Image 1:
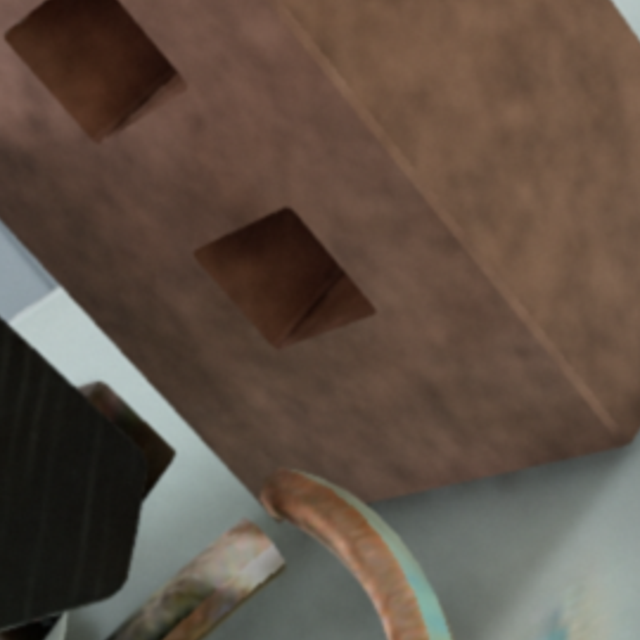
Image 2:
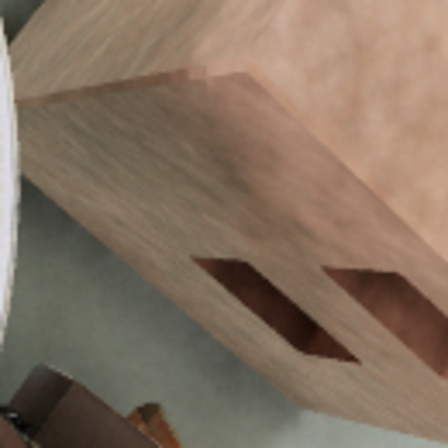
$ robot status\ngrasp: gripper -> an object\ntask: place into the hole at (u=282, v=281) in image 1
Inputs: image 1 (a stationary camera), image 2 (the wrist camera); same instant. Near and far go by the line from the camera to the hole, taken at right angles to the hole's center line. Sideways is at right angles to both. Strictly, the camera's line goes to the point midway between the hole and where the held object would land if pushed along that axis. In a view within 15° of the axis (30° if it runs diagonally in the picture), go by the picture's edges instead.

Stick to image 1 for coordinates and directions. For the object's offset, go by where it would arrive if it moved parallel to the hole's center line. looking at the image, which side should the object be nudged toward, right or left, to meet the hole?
right
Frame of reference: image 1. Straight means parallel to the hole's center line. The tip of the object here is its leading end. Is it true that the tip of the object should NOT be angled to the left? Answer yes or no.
yes
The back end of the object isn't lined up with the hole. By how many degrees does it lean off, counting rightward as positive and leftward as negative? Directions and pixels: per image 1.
+4.3°
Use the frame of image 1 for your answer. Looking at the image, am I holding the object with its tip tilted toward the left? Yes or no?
Yes
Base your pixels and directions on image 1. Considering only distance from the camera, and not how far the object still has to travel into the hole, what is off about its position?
It is too far from the camera
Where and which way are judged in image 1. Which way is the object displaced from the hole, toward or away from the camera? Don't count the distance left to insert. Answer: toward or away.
away
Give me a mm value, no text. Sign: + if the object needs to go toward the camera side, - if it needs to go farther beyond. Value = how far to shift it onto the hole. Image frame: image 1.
7.6
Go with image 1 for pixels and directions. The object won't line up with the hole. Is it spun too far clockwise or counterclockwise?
It's spun 2.7° too far clockwise.
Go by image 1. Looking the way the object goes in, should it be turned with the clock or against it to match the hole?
Against it
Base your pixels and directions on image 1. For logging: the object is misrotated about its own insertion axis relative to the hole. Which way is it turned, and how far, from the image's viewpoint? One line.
clockwise 2.7 degrees
